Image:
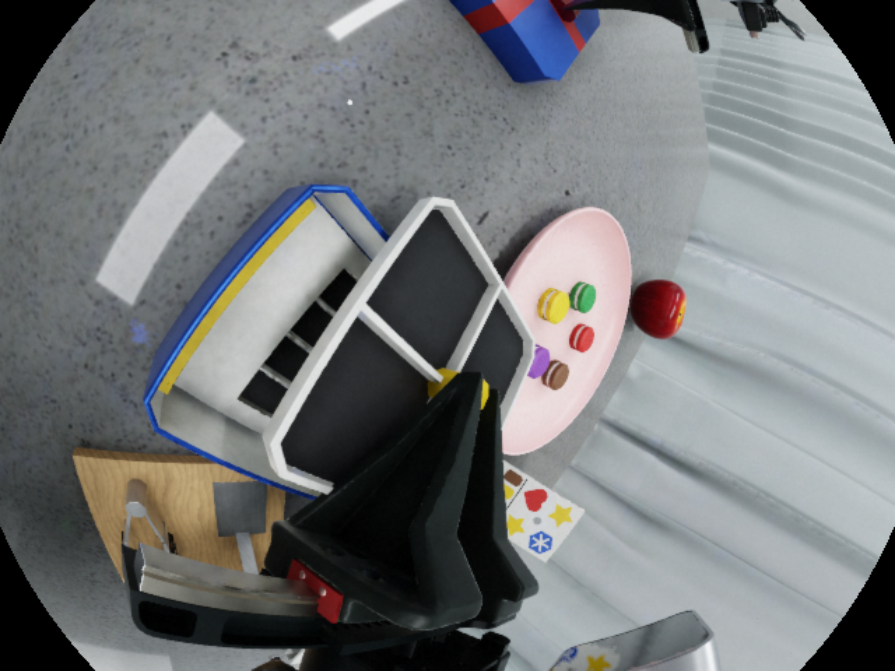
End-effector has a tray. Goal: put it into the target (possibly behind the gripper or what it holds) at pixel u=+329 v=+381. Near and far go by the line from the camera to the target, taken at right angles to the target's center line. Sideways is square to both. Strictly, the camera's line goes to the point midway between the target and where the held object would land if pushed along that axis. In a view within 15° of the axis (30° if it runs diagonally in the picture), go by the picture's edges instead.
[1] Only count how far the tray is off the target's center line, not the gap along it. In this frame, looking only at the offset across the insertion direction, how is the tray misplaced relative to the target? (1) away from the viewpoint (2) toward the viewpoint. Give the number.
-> 1
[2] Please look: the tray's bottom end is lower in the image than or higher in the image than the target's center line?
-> Higher
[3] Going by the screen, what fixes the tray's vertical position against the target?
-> Bring it lower
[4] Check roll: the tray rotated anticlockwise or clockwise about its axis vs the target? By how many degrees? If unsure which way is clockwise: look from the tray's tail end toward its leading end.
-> 0 degrees
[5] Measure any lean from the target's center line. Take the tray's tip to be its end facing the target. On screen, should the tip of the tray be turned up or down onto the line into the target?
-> up
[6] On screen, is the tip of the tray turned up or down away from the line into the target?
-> down
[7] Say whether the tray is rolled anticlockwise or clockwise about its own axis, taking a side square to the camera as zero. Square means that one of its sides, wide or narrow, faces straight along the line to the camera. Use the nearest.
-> Clockwise
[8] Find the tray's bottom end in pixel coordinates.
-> (433, 383)
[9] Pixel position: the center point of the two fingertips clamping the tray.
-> (476, 379)
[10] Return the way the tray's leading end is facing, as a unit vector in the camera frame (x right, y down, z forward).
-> [-0.75, -0.12, 0.65]
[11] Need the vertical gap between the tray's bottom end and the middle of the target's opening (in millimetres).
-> 21.2 mm
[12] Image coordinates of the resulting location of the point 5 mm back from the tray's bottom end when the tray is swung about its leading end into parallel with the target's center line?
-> (441, 388)
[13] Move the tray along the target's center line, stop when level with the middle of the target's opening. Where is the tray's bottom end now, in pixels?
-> (406, 362)
